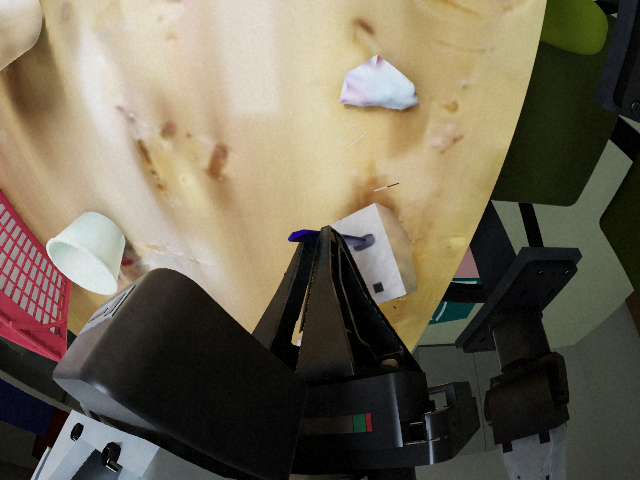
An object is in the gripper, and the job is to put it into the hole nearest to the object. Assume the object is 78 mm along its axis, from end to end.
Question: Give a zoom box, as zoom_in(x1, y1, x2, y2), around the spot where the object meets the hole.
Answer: zoom_in(310, 200, 410, 300)
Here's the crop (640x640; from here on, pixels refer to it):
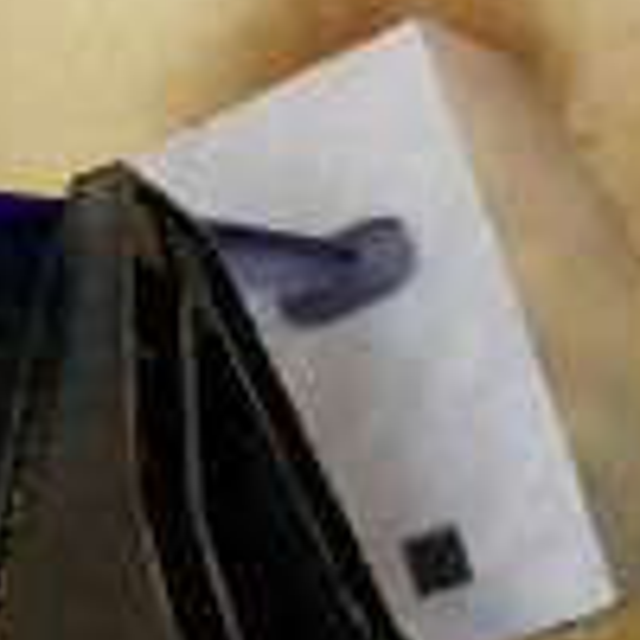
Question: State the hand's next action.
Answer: Swing the object's back end 4.0 degrees further from the camera, pivoting on its leading end. Then guide it straight in.
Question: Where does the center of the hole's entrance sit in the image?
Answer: (343,271)
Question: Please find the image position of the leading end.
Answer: (326,270)
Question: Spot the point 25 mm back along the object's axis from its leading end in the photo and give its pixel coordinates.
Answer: (226,259)
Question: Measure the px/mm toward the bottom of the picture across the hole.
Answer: 9.5
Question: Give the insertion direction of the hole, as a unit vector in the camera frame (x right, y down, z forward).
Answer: [0.55, 0.08, 0.83]
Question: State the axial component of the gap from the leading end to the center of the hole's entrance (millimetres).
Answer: 3
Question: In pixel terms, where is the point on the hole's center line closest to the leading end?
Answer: (332,269)
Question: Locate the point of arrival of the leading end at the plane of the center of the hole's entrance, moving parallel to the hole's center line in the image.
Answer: (337,272)
